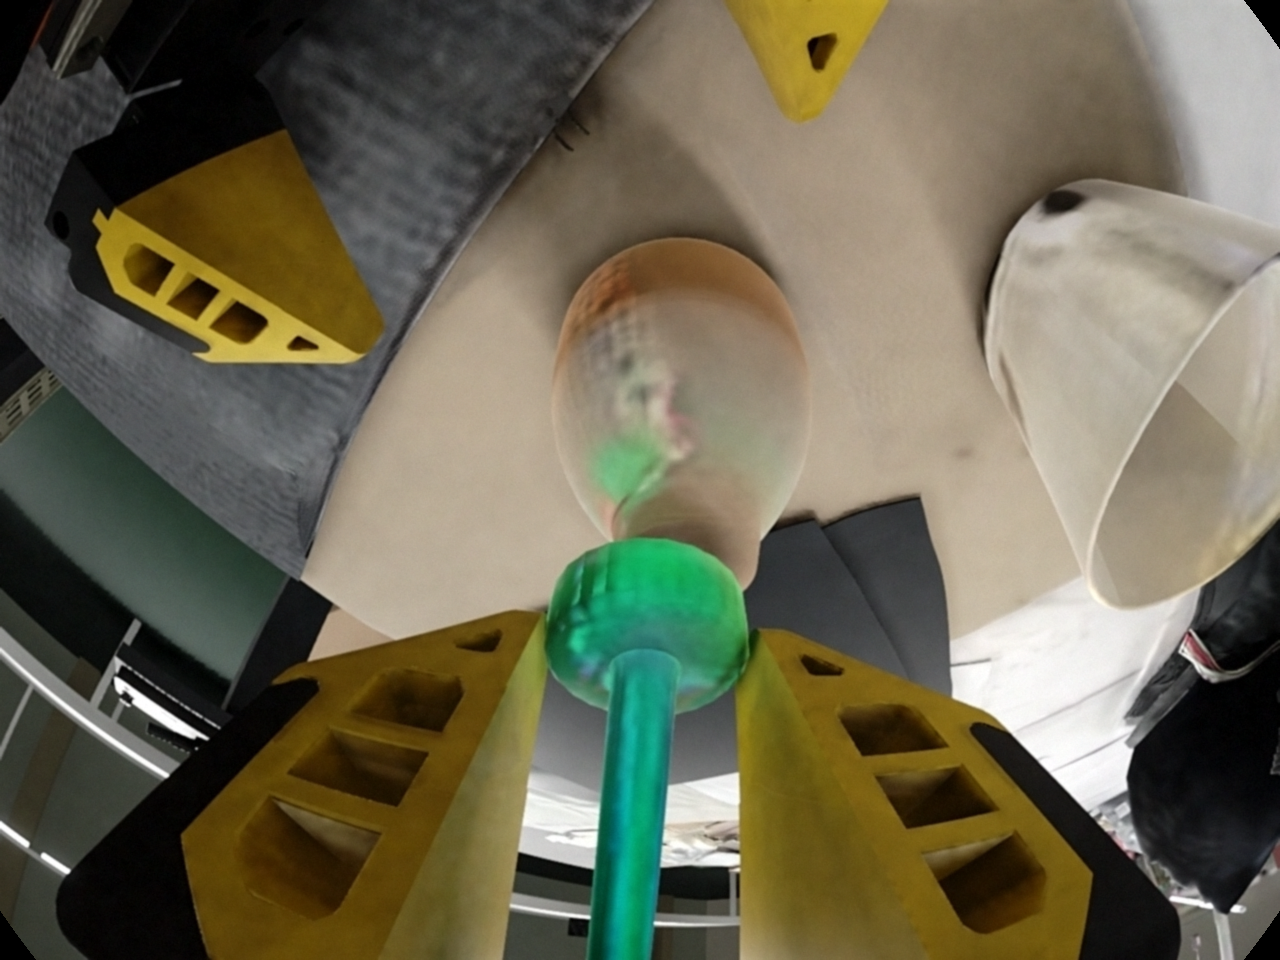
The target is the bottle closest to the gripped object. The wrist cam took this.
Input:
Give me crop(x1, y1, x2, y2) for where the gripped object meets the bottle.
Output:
crop(190, 210, 940, 960)
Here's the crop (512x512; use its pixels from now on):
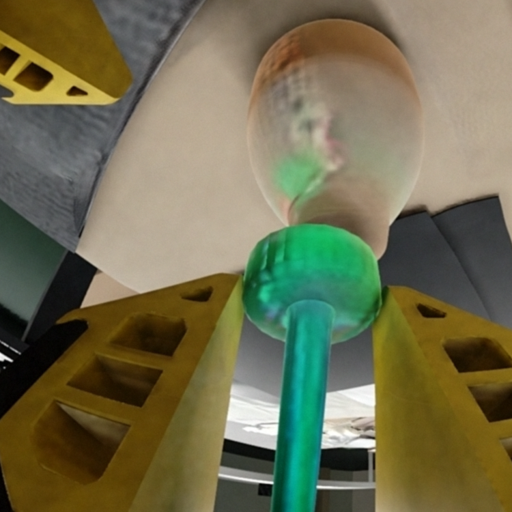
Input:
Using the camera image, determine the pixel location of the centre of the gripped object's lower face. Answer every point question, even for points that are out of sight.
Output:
[312, 271]
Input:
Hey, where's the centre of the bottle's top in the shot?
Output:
[339, 246]
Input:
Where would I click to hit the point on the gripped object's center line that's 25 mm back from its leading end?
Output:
[308, 362]
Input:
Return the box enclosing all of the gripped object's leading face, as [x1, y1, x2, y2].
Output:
[247, 221, 378, 310]
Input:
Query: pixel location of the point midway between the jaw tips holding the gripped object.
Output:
[311, 297]
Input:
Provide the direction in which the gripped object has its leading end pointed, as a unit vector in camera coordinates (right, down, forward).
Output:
[0.04, -0.55, 0.83]
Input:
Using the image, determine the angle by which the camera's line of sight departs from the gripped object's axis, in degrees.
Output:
47.4°
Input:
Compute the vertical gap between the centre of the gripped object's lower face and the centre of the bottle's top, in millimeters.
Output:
6.9 mm
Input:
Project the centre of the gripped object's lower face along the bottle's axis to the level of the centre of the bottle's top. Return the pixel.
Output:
[313, 249]
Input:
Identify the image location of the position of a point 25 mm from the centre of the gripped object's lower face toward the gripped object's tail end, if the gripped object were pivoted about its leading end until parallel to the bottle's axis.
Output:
[307, 368]
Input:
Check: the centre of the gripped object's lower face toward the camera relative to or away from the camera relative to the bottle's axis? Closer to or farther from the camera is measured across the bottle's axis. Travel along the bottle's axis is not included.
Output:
Away
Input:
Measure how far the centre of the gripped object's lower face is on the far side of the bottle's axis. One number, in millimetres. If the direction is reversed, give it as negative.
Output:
1.7
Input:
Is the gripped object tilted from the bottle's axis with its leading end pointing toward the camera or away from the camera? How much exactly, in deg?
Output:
Away, 7.2°
